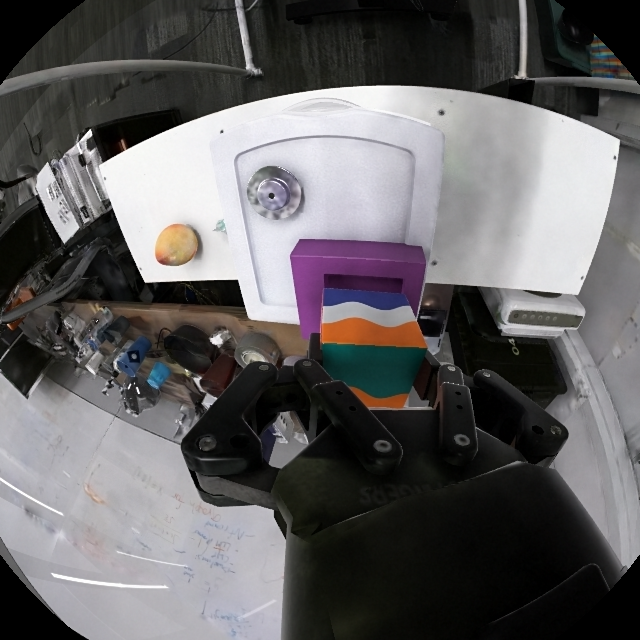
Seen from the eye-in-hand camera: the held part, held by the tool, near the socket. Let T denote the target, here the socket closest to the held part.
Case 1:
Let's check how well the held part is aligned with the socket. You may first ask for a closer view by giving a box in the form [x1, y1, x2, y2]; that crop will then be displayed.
[260, 240, 480, 460]
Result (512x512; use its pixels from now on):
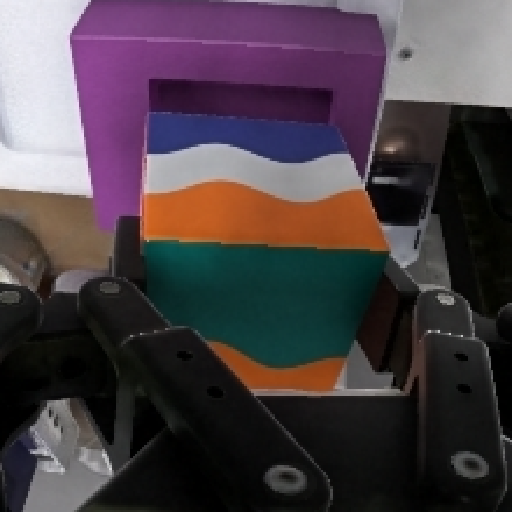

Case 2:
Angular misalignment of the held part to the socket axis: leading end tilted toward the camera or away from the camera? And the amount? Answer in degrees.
7 deg away

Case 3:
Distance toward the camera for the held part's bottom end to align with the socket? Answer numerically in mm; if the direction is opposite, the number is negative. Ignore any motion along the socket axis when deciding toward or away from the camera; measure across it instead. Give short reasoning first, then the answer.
Leading end at (231, 195), socket at (240, 159)
Gap along the axis ≈ 27.4 mm
Pushed straight in, it lands at (238, 142)
Its miss has a component of 15.8 px toward the camera
Scale that way ≈ 2.26 px/mm
Offset = 15.8 / 2.26 = 7.0 mm
=> -7.0

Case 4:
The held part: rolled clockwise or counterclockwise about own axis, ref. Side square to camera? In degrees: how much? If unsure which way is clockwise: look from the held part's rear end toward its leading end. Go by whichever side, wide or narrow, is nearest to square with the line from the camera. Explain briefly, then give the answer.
Across its leading end, its midline runs from (140, 190) to (318, 201)
Square to the camera, that would run from (142, 209) to (320, 182)
So it's rolled about 15° clockwise
=> 15 deg clockwise

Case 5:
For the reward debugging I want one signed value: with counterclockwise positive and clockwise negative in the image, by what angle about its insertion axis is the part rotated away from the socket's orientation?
-6°

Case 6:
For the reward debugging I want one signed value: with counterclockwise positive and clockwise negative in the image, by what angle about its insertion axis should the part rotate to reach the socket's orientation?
6°

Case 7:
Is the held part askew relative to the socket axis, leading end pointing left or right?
left

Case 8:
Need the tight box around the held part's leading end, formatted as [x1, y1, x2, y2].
[136, 109, 338, 267]

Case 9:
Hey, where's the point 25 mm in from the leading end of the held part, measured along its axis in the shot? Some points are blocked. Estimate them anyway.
(239, 248)

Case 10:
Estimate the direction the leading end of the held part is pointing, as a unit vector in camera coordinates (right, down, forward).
[0.03, -0.58, 0.82]

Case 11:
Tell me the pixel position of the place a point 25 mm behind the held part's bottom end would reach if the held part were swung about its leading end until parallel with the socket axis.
(223, 254)
